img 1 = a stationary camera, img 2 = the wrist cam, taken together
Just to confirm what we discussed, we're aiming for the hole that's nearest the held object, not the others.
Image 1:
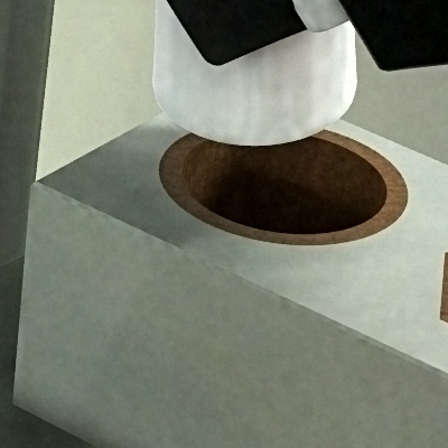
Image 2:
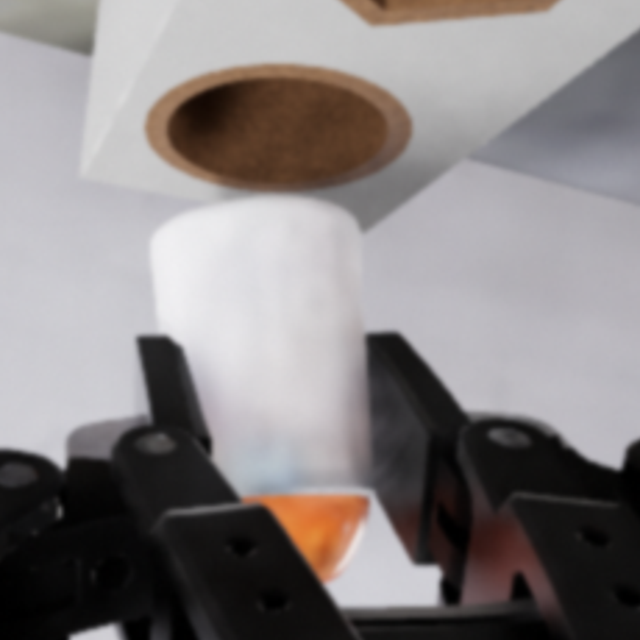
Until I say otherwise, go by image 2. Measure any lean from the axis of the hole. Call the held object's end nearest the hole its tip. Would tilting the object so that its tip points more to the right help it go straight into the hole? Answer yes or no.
yes
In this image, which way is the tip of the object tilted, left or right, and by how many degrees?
Left, 7.1 degrees
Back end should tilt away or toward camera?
toward
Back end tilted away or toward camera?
away
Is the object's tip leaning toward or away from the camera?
It's leaning toward the camera.
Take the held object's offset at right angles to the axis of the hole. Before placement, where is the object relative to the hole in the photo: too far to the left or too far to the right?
It's too far to the left.
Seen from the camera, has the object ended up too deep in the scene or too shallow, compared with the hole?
Too deep
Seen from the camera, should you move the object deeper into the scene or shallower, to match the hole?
Shallower
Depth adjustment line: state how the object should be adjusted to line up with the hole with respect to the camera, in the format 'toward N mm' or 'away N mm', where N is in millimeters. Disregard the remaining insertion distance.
toward 7.7 mm
